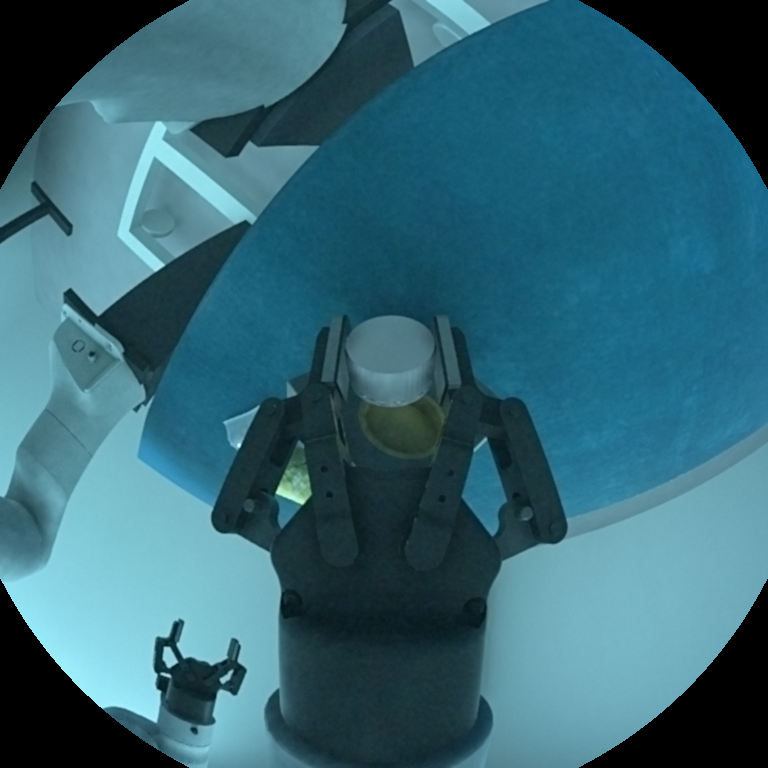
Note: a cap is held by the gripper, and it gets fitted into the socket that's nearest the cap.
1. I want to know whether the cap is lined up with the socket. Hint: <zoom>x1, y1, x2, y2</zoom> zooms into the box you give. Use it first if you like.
<zoom>270, 280, 480, 490</zoom>
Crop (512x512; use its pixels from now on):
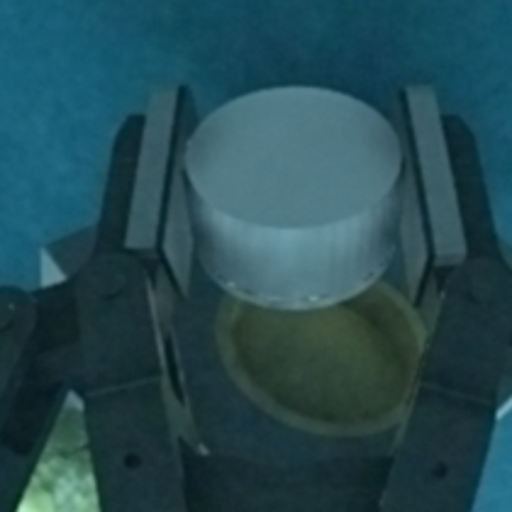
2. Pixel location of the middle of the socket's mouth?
(327, 338)
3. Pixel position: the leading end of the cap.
(295, 229)
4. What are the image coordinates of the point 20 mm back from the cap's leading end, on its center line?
(293, 154)
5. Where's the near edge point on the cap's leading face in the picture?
(265, 307)
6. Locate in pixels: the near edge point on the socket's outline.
(301, 415)
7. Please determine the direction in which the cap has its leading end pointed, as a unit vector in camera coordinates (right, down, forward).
[0.04, 0.66, 0.75]
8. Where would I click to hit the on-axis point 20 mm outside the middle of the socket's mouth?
(351, 283)
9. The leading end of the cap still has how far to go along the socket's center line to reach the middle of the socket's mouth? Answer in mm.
34 mm
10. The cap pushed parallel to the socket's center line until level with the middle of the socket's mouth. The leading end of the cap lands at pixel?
(262, 331)
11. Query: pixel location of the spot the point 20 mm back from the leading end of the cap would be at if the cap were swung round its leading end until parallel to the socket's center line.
(320, 152)
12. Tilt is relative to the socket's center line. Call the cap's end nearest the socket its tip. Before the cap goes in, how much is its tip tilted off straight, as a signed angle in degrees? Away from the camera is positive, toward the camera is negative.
+7°
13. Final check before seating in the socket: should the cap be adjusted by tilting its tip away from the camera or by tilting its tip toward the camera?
It should be adjusted by tilting its tip 7° toward the camera.
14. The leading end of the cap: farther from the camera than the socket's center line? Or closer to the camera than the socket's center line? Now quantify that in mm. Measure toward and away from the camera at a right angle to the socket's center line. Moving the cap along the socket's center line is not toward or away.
Closer, 5 mm
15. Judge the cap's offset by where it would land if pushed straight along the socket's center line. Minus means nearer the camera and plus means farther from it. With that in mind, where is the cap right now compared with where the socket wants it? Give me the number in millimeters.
-5 mm
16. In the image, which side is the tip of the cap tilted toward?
Right
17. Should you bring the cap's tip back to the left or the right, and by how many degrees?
The left, 13°
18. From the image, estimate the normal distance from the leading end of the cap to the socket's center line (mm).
16 mm
